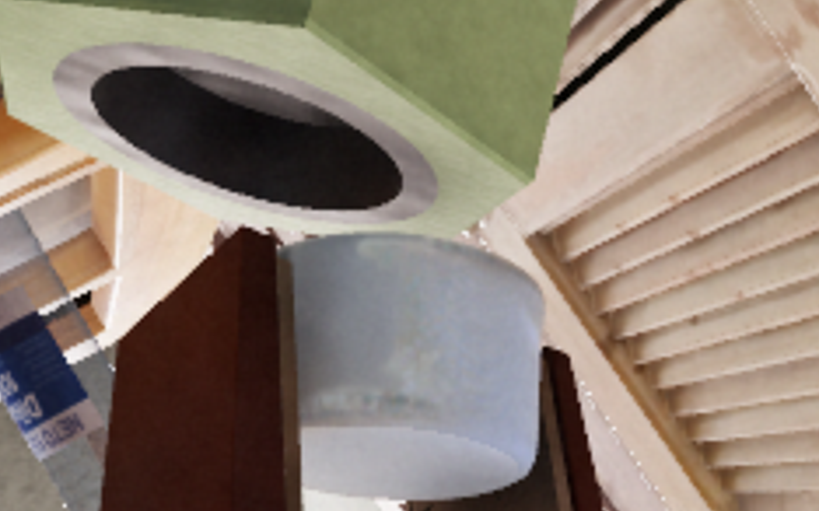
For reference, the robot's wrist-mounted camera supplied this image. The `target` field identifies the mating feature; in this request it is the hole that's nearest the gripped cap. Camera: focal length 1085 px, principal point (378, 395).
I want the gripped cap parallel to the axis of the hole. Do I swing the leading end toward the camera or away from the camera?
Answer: Toward

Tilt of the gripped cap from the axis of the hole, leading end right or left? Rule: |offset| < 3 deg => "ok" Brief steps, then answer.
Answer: Leading end at (392, 303)
10 mm back along its center line: (386, 394)
If it were straight, that would be at (368, 396)
The difference has a component of 15.4 px right
At about 9.9 px/mm, that's 15.4 / 9.9 = 1.6 mm
Its rear end leans asin(1.6 / 10) = 9° that way, so its leading end points left
Answer: Left

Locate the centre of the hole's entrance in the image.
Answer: (248, 147)

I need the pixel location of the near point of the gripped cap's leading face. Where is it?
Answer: (419, 233)

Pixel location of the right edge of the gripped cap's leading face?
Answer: (538, 321)

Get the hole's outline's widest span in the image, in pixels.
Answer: 326 px

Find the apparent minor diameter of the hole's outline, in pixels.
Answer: 111 px

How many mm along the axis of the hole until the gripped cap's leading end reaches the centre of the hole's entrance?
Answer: 11.8 mm

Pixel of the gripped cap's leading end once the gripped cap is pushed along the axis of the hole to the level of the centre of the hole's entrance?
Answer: (419, 196)
